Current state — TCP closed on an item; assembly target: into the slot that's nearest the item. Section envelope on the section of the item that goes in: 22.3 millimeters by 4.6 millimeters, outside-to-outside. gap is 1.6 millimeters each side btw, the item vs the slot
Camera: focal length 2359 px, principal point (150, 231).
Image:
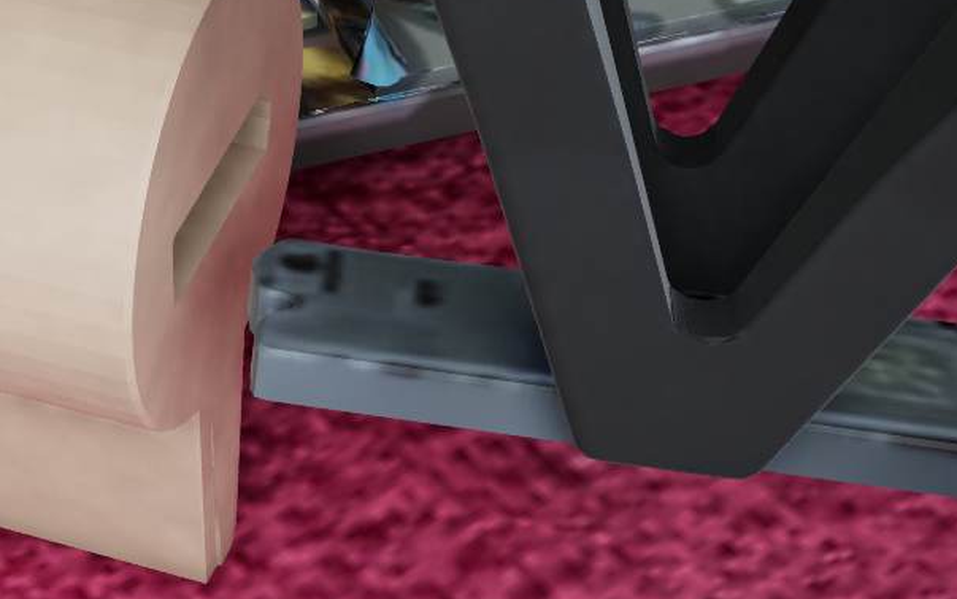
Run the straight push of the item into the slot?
Not yet. Tilt the item's tail end 6° down in the image and 13° towards the camera, pivoting on its leading end. Roll it 14° counterclockwise, as seen from its tail end. Move the item 10.0 mm up in the image and 11.2 mm away from the camera. Then push it straight in.
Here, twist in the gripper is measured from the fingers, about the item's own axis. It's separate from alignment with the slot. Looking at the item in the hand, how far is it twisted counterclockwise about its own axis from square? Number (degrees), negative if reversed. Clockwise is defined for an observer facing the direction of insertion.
-5
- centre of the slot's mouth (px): (224, 188)
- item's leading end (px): (245, 310)
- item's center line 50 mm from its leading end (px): (843, 387)
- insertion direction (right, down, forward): [-0.93, -0.21, 0.30]
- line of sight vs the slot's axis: 74°
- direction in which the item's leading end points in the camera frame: [-0.99, -0.13, 0.08]
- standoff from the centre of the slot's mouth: 7.4 mm
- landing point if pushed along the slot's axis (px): (163, 291)
